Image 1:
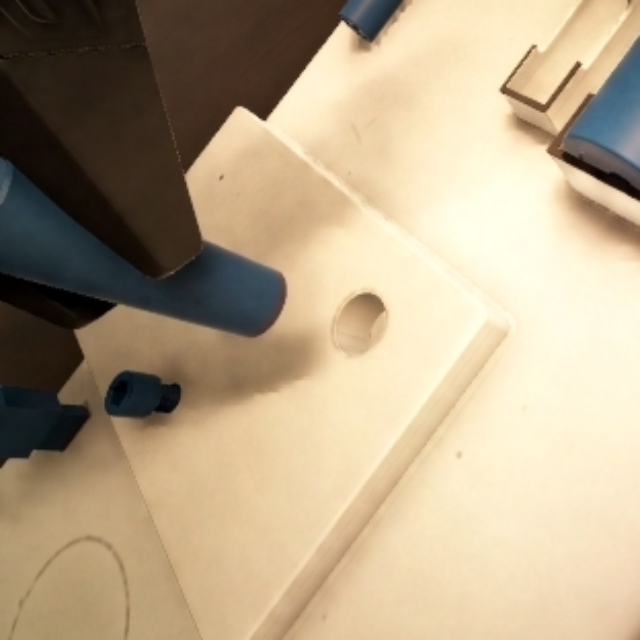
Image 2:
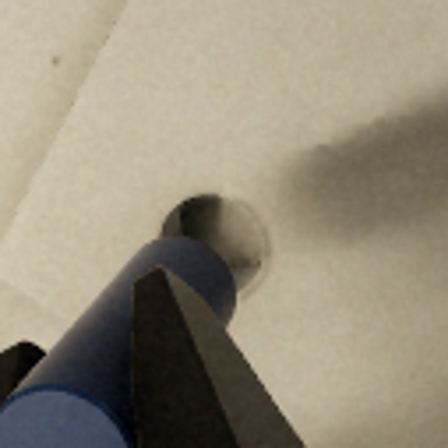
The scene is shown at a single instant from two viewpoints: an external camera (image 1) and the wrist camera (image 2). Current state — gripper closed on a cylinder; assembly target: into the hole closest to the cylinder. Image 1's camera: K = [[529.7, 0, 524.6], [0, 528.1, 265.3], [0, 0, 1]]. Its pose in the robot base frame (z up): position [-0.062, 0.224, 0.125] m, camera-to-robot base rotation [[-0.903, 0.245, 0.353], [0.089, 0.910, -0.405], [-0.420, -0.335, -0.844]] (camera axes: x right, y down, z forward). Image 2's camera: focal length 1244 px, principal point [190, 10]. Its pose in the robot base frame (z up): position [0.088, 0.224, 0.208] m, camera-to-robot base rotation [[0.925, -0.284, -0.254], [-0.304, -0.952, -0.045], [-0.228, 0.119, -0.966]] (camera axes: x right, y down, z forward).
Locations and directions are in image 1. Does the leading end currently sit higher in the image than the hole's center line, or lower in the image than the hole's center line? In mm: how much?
lower, 3.0 mm
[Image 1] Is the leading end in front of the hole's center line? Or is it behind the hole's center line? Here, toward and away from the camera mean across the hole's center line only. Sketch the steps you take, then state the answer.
Image 1: leading end at [260, 302], hole at [359, 323]
Image 2: leading end at [180, 291], hole at [211, 246]
Let g be the gap along the axis, d the offset away from image 1's camera, and s the offset downward in image 1
s ≈ 3.0 mm
In image 1 it looks 21.1 mm out along the axis: 0.7 g + 0.71 d - 0.01 s = 21.1
In image 2 it looks 0.0 mm across the axis (right is positive): 0.9 d - 0.43 s = 0.0
Solving: g = 28.7 mm, d = 1.4 mm
Answer: behind
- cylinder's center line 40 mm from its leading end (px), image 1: [46, 229]
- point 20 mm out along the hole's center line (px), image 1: [300, 302]
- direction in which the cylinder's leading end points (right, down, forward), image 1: [0.41, 0.34, 0.84]
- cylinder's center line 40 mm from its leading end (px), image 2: [87, 422]
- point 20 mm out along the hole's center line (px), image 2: [181, 288]
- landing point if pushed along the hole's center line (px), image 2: [222, 230]
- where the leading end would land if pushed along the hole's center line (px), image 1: [351, 332]
